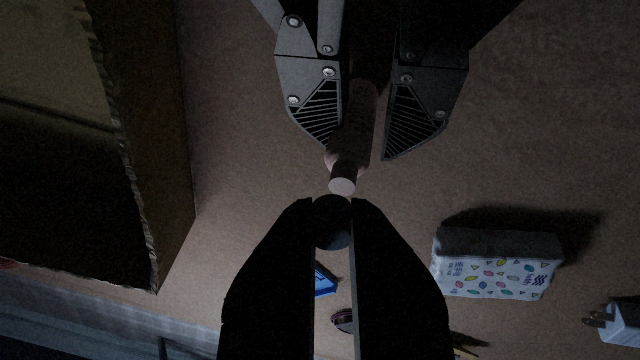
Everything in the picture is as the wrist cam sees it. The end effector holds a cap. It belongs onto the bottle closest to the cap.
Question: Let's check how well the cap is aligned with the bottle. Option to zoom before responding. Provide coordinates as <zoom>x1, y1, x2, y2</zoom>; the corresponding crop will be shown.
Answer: <zoom>250, 110, 400, 260</zoom>
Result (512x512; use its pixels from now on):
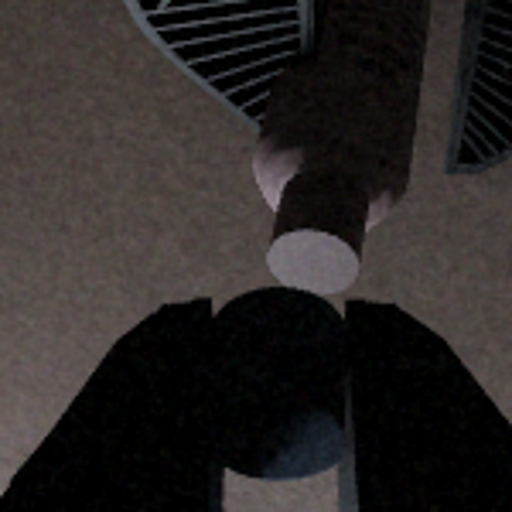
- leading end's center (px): x=277, y=330
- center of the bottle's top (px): x=312, y=263
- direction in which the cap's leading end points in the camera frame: [0.01, -0.71, 0.71]
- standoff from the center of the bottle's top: 18.2 mm
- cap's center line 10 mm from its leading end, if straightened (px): x=262, y=402
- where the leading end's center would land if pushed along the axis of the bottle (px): x=301, y=215
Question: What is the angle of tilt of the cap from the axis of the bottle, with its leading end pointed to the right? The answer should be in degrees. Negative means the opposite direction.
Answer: -10
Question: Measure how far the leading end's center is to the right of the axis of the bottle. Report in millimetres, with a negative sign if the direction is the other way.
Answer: -2.5
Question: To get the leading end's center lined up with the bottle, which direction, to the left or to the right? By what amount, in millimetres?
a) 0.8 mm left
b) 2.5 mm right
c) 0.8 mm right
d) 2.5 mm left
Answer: b
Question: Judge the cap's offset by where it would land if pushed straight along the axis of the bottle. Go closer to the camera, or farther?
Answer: Farther.
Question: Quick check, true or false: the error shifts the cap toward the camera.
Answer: True
